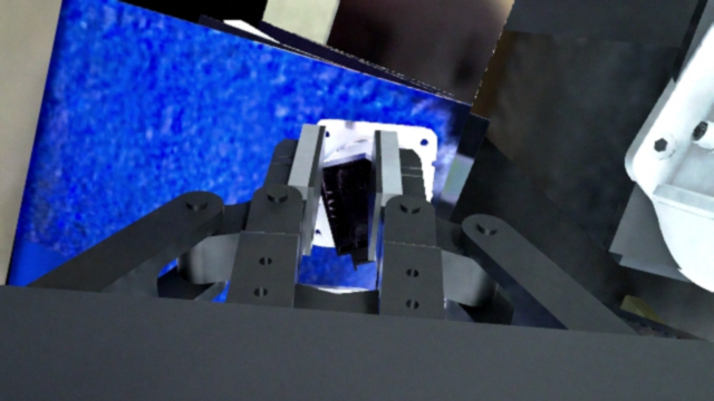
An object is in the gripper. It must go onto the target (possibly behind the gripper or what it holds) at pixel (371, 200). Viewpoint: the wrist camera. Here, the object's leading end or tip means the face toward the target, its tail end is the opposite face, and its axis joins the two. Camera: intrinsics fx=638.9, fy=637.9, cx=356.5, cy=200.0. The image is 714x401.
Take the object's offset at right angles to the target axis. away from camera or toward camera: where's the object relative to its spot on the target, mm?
toward camera, 1.3 mm

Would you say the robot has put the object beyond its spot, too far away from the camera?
No

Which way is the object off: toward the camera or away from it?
Toward the camera, 1.3 mm.

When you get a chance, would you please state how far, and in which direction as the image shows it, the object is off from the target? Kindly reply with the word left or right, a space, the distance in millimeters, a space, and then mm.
left 5.1 mm
